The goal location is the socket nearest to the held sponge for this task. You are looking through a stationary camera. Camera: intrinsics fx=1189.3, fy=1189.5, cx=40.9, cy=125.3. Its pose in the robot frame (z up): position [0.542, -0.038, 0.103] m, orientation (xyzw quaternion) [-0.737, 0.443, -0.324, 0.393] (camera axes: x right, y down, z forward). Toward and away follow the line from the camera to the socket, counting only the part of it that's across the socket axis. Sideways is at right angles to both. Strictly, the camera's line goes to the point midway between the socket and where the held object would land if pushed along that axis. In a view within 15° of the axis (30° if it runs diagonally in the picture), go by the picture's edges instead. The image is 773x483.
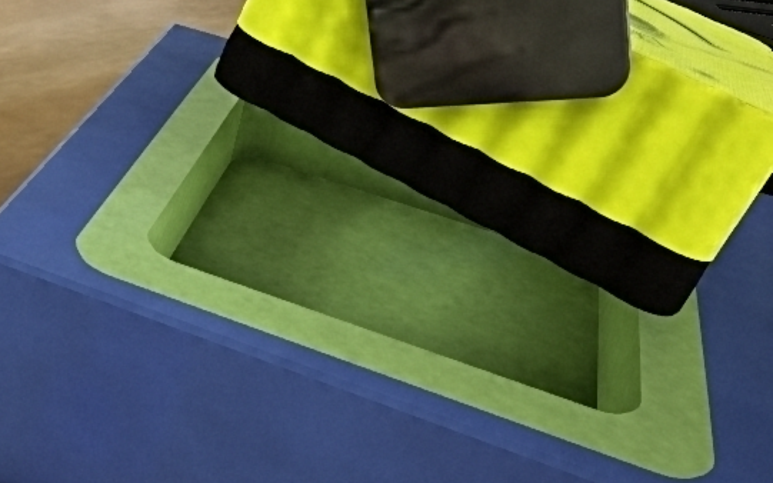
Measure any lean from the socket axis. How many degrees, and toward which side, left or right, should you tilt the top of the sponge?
9 degrees, left

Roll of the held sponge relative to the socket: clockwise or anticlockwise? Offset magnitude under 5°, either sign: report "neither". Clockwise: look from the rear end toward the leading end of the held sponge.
clockwise

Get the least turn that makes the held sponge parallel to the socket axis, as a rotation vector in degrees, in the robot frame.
[-9, -9, 0]

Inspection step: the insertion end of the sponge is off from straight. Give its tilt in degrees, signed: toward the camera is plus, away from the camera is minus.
9°

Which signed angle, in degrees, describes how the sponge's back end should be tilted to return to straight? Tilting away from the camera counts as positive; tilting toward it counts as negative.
-9°

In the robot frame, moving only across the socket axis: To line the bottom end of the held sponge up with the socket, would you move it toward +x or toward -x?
-x

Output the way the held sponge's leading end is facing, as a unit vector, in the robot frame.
[-0.16, 0.16, -0.97]

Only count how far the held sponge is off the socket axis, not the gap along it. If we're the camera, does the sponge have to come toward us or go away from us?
toward us

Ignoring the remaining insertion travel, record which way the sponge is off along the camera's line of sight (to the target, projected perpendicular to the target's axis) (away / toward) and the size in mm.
Away, 4.0 mm

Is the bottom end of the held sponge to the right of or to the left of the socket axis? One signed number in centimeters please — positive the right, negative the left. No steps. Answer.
0.30

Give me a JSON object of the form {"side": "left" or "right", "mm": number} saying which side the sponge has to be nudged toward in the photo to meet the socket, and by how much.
{"side": "left", "mm": 3.0}

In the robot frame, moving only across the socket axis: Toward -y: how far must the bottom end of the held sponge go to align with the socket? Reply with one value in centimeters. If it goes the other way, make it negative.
-0.30

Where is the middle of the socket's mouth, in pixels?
(409, 214)

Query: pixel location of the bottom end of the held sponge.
(462, 141)

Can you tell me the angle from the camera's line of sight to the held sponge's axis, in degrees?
75°

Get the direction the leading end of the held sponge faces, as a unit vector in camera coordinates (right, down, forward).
[-0.34, 0.86, 0.39]

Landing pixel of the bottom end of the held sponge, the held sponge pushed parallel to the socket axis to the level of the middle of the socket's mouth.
(439, 207)

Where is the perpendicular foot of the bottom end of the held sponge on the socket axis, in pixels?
(431, 147)
